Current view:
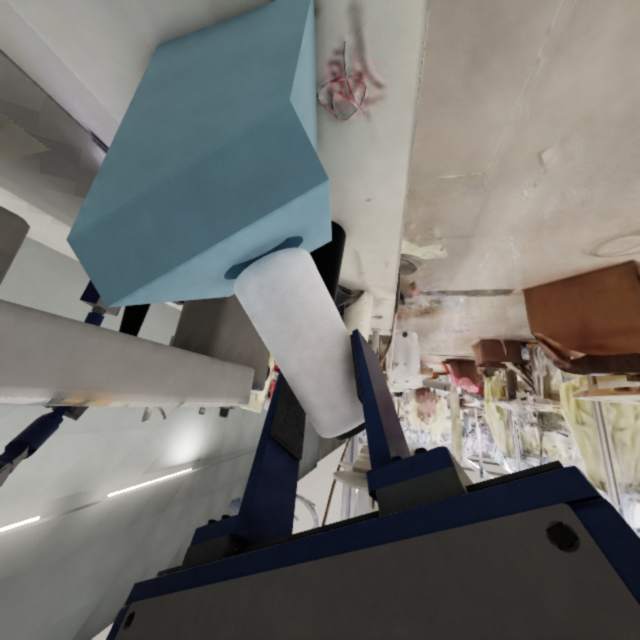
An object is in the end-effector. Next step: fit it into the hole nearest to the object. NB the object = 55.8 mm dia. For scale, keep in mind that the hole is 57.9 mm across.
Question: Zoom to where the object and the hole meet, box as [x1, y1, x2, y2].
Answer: [150, 210, 430, 490]
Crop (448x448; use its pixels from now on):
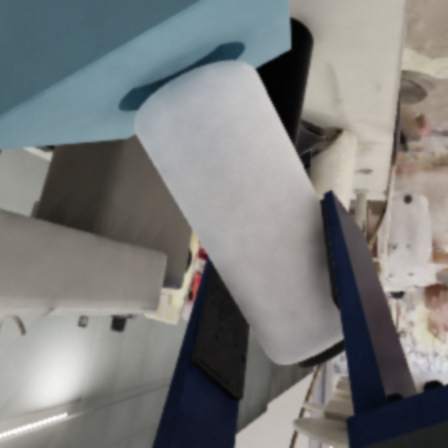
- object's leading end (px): (193, 96)
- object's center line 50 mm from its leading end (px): (250, 200)
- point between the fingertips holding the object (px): (283, 248)
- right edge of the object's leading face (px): (249, 67)
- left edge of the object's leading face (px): (136, 125)
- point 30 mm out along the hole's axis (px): (218, 142)
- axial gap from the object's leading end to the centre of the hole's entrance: 8.4 mm
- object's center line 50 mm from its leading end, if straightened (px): (249, 201)
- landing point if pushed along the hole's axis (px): (184, 78)
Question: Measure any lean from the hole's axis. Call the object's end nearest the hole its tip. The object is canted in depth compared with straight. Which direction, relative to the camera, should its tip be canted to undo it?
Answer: Toward the camera
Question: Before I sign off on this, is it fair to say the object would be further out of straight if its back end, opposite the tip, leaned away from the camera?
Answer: No
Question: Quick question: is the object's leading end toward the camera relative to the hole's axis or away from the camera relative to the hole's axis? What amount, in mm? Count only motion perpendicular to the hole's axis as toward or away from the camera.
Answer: Hard to tell from this view: somewhere between 8.0 mm toward and 5.0 mm away. I'd look again from closer, or from another side.
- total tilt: 13°
